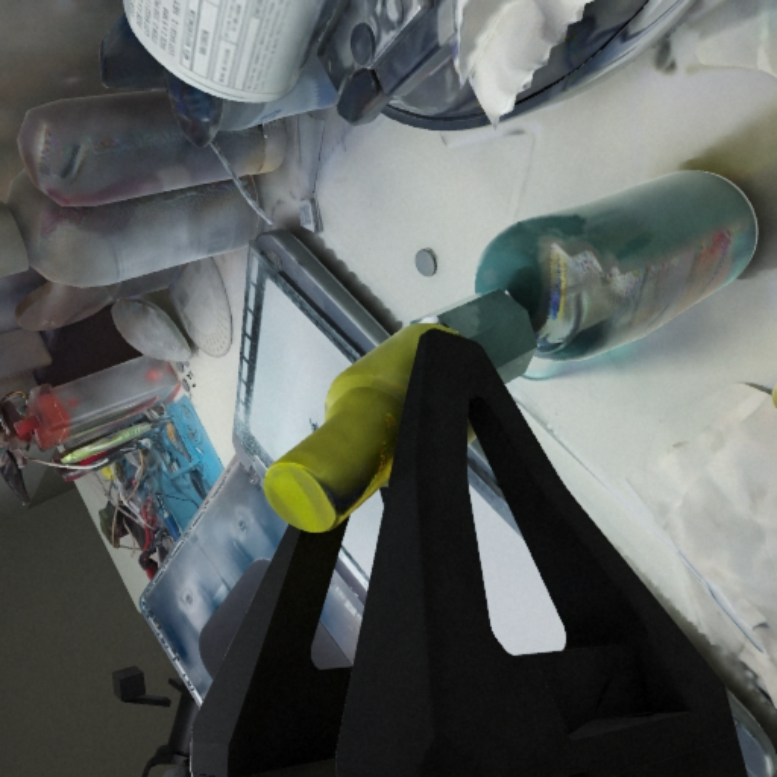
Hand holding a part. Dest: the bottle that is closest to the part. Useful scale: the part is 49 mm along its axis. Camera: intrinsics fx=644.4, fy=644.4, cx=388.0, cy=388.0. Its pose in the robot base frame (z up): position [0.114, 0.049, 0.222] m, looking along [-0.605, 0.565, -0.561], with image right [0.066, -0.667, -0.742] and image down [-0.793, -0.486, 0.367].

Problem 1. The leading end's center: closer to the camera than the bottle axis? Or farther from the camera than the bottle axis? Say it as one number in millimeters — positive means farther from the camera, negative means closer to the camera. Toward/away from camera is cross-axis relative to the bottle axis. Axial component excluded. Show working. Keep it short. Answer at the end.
Leading end at (441, 379), bottle at (437, 363)
Gap along the axis ≈ 3.4 mm
Pushed straight on, it lands at (451, 374)
Its miss has a component of 7.5 px closer to the camera
Scale that way ≈ 2.76 px/mm
Offset = 7.5 / 2.76 = 2.7 mm
Answer: -2.7
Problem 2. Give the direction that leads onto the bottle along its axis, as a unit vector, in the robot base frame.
[0.00, 0.00, -1.00]
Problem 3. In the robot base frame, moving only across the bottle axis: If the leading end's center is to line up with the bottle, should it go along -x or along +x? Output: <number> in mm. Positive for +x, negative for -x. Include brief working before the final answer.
Move down in the image ≈ -3.7 mm, along [-0.67, -0.74, 0.00]
Move farther from the camera ≈ 2.7 mm, along [-0.74, 0.67, 0.00]
x: -3.7 × -0.67 + 2.7 × -0.74 = 0.5 mm
Answer: 0.5
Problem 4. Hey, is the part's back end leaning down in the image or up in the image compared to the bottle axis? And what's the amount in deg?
down, 8°
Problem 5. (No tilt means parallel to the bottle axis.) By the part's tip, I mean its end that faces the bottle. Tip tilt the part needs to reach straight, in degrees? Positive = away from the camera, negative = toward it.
-11°
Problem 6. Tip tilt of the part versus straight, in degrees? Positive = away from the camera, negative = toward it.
+11°
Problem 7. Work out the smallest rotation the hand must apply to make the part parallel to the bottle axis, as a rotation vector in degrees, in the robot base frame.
[-14, -2, 0]
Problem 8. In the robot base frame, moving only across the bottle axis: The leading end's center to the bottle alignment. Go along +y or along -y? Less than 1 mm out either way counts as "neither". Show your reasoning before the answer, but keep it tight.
Move down in the image ≈ -3.7 mm, along [-0.67, -0.74, 0.00]
Move farther from the camera ≈ 2.7 mm, along [-0.74, 0.67, 0.00]
y: -3.7 × -0.74 + 2.7 × 0.67 = 4.5 mm
Answer: +y
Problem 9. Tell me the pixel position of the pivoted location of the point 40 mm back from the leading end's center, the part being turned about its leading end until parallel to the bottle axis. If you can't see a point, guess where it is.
(296, 454)
